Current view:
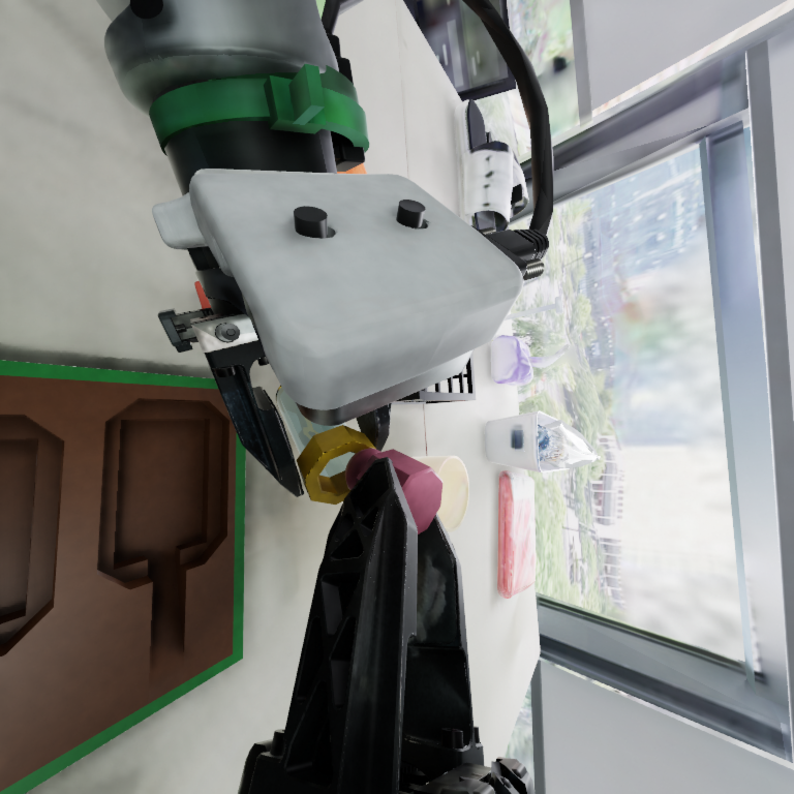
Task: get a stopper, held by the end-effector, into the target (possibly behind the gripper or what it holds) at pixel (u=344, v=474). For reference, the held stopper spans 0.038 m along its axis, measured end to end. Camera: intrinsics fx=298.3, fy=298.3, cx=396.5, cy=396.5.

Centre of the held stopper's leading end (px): (361, 468)
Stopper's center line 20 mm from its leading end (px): (389, 485)
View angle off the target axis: 48°
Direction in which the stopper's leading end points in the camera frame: [-0.66, -0.19, 0.72]
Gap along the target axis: 3.1 mm
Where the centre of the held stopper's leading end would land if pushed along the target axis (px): (359, 464)

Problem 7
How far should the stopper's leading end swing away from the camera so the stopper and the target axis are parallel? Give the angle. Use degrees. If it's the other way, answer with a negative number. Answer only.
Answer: -8

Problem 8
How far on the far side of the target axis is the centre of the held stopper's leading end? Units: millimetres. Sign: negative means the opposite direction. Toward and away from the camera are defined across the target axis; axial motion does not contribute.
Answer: -0.4

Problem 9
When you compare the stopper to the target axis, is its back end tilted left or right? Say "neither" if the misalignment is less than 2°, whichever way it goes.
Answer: Right

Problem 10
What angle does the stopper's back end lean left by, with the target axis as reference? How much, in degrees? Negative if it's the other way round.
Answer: -15
